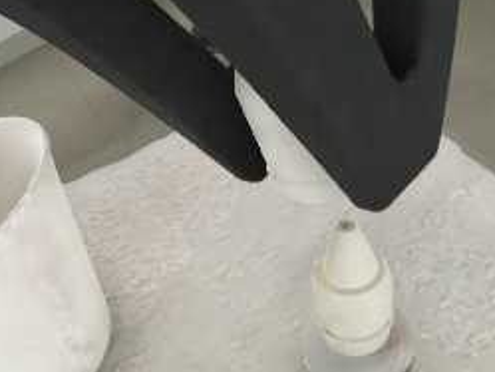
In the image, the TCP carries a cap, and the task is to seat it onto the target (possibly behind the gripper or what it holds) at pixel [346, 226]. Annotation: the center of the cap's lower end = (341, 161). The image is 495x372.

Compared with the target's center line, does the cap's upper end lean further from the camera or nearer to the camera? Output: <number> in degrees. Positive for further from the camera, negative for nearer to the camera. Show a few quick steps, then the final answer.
If it were straight, the cap would be seen about 53° from end-on
It's seen about 62° from end-on
Its upper end leans 62 - 53 = 9° further from the camera, so its lower end points nearer to the camera
So: 9
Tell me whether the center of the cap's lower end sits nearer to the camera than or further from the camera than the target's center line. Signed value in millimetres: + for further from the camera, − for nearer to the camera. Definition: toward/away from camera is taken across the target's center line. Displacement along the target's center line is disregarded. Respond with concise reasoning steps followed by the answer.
Lower end at (341, 161), target at (346, 226)
Gap along the axis ≈ 12.5 mm
Pushed straight on, it lands at (347, 227)
Its miss has a component of 1.4 px nearer to the camera
Scale that way ≈ 4.62 px/mm
Offset = 1.4 / 4.62 = 0.3 mm
So: -0.3
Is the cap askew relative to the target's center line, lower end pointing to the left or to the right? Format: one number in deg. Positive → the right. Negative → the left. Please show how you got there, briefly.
Lower end at (341, 161)
10 mm back along its center line: (318, 95)
If it were straight, that would be at (334, 97)
The difference has a component of 16.6 px to the left
At about 8.14 px/mm, that's 16.6 / 8.14 = 2.0 mm
Its upper end leans asin(2.0 / 10) = 12° that way, so its lower end points to the right
So: 12
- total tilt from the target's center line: 15°
